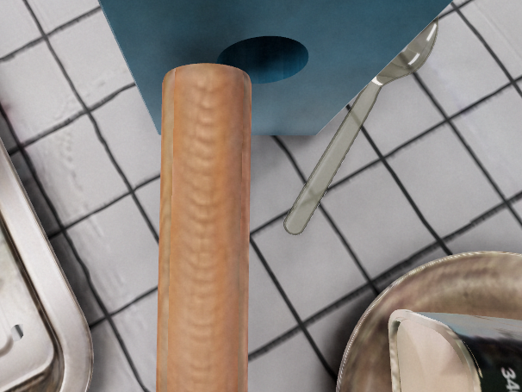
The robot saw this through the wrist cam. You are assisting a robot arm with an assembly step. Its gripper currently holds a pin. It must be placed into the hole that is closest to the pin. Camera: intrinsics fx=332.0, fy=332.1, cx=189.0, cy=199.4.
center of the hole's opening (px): [261, 63]
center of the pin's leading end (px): [206, 77]
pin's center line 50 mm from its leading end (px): [202, 250]
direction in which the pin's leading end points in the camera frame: [0.02, -1.00, -0.01]
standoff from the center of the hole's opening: 5.7 mm
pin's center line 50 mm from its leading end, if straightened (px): [204, 252]
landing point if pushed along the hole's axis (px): [206, 59]
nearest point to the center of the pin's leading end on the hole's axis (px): [261, 81]
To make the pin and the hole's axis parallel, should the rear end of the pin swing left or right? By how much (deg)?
right, 1 degree
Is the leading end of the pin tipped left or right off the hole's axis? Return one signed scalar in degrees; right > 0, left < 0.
1
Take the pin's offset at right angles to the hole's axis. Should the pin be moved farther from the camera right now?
Yes
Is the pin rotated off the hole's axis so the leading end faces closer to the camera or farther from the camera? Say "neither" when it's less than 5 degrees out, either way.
closer
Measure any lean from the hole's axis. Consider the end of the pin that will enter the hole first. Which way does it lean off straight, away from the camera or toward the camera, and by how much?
Toward the camera, 8°
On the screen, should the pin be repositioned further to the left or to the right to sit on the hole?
It should be repositioned further to the right.
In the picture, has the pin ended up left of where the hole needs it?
Yes
